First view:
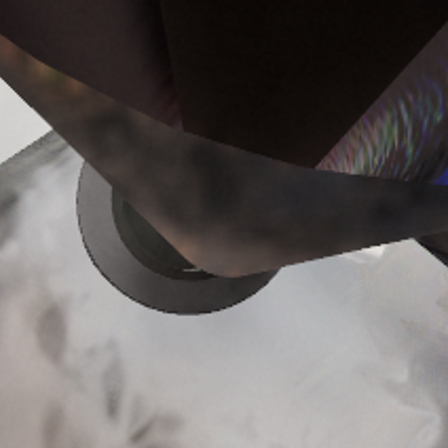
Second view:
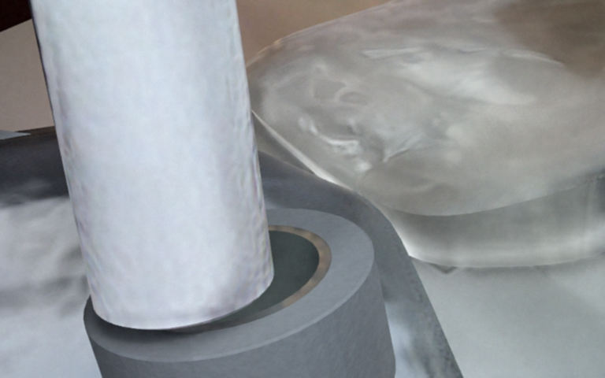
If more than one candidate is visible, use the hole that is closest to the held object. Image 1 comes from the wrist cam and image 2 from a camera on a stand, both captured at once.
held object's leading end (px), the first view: [232, 206]
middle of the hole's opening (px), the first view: [193, 196]
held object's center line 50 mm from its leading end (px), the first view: [237, 190]
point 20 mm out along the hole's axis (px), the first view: [198, 191]
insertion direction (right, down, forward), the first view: [-0.19, 0.25, 0.95]
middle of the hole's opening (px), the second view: [228, 273]
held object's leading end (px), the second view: [184, 288]
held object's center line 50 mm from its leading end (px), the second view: [155, 122]
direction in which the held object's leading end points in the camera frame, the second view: [0.12, 0.94, 0.33]
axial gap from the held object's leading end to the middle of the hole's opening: 3 mm
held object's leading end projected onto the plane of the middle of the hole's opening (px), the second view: [187, 297]
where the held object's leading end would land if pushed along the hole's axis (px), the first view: [231, 206]
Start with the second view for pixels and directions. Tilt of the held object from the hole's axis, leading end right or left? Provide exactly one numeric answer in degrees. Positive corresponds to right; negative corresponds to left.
-5.5
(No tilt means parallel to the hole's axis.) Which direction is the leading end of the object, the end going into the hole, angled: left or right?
left
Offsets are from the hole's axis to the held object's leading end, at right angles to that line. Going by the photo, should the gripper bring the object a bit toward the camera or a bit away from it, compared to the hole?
A bit away from the camera, 8 mm.
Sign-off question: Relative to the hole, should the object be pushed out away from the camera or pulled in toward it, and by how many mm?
Out away from the camera, 8 mm
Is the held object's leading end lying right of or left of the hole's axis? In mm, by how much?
left, 13 mm
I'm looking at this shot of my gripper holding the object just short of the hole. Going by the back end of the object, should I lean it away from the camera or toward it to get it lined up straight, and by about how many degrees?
Toward the camera, 2.8°
